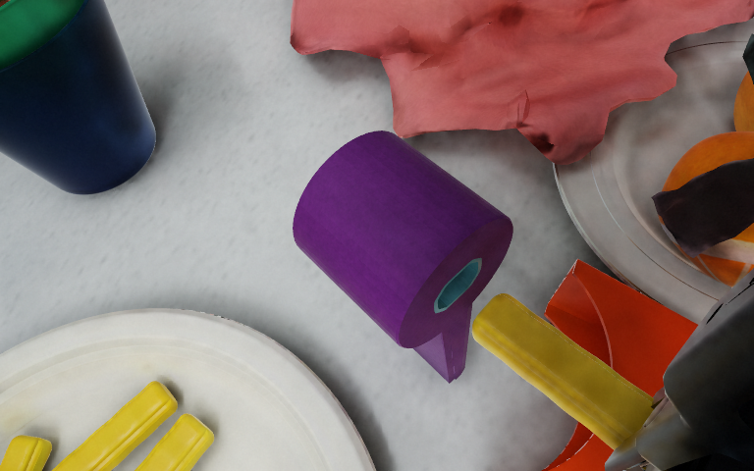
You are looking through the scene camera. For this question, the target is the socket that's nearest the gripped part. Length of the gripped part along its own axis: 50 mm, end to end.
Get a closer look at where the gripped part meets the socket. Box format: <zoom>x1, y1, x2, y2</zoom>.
<zoom>380, 171, 680, 471</zoom>
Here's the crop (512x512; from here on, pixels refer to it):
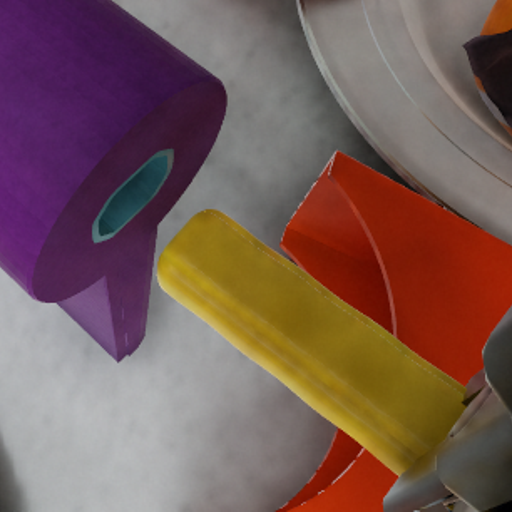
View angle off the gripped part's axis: 77.6°
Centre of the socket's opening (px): [133, 196]
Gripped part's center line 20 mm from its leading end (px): [304, 334]
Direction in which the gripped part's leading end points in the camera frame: [-0.72, -0.55, 0.43]
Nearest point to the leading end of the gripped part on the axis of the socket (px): [177, 233]
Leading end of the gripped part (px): [177, 239]
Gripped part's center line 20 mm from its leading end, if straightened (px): [297, 342]
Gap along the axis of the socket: 8.0 mm

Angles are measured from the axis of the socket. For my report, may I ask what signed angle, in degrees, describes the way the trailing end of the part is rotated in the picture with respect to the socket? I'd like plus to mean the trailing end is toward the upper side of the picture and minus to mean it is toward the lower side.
+3.4°

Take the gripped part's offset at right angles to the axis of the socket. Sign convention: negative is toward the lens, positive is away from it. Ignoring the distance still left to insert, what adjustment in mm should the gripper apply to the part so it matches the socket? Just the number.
-2.2

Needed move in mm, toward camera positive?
2.2 mm
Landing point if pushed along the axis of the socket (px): [134, 202]
